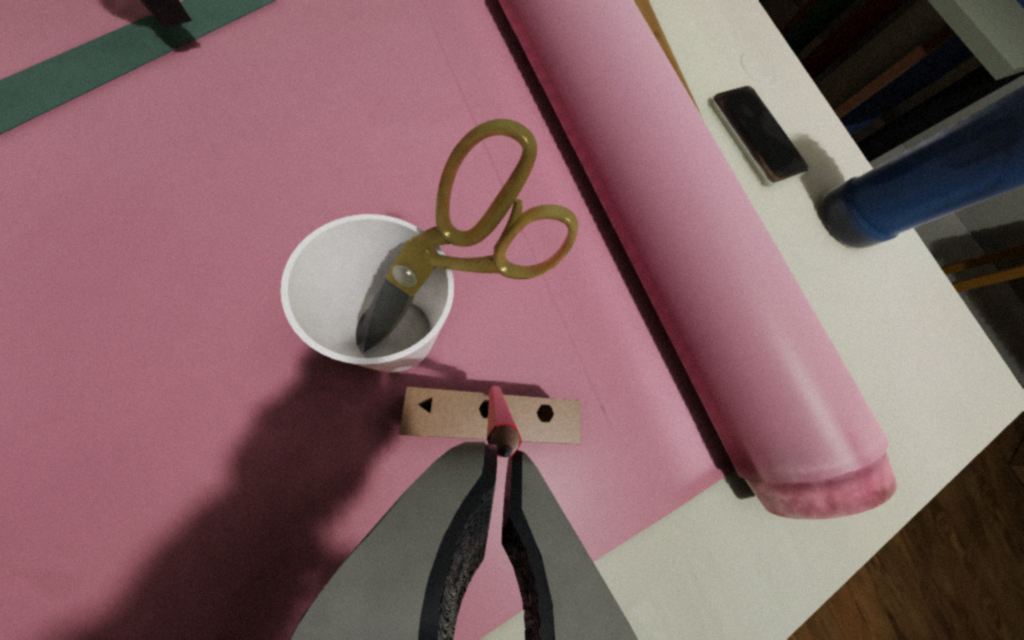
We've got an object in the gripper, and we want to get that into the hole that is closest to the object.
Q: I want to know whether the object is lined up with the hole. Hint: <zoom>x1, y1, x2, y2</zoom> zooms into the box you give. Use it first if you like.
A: <zoom>450, 330, 550, 430</zoom>
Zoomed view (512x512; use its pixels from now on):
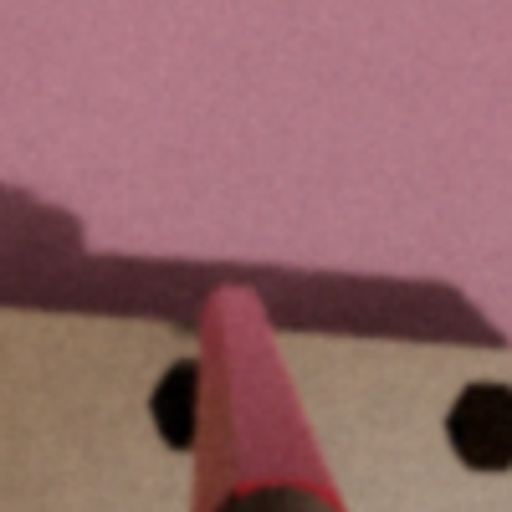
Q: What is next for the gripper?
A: Tilt the object's back end 9 degrees to the right and 8 degrees toward the top of the picture, pivoting on its leading end. Shift the object 4.3 mm to the left and 11.6 mm toward the bottom of the picture. Then slide it straight in.
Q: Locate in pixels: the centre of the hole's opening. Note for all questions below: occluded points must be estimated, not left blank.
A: x=196, y=405
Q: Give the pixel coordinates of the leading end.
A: x=233, y=315
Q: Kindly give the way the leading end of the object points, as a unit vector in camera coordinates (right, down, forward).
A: [-0.07, 0.14, 0.99]
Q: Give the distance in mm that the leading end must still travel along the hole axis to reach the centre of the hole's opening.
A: Can't tell exactly from nearly end-on: probably 0 to 9 mm. A side view would settle it.
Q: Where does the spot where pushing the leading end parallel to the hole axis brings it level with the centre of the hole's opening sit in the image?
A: x=228, y=317
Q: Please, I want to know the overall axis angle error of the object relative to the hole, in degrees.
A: 13 degrees
